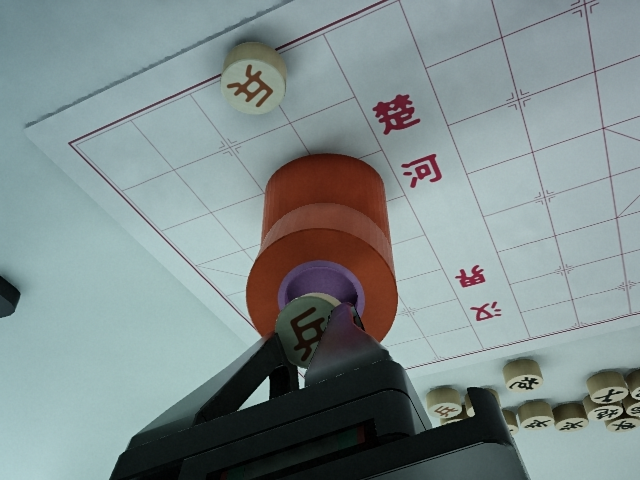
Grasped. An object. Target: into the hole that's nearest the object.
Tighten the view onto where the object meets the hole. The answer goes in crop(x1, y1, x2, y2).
crop(210, 240, 390, 420)
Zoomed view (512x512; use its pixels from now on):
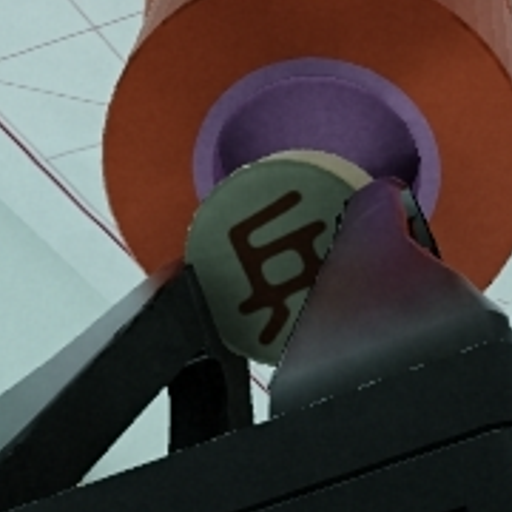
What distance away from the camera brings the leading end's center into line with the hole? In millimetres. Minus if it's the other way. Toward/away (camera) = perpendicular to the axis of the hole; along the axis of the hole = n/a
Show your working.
Leading end at [306, 248], hole at [316, 172]
Gap along the axis ≈ 14.4 mm
Pushed straight in, it lands at [314, 195]
Its miss has a component of 22.8 px further from the camera
Scale that way ≈ 6.8 px/mm
Offset = 22.8 / 6.8 = 3.4 mm
Answer: -3.4
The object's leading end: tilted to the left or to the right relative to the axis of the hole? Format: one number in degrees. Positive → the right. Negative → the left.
10
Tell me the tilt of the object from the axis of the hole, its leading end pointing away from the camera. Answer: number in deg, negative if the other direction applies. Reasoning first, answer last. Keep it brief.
Leading end at [306, 248]
10 mm back along its center line: [289, 261]
If it were straight, that would be at [300, 289]
The difference has a component of 23.4 px nearer to the camera
At about 7.41 px/mm, that's 23.4 / 7.41 = 3.2 mm
Its back end leans asin(3.2 / 10) = 19° that way, so its leading end points further from the camera
Answer: 19
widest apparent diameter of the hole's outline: 209 px
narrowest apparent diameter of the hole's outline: 187 px
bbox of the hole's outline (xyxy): [212, 76, 420, 264]
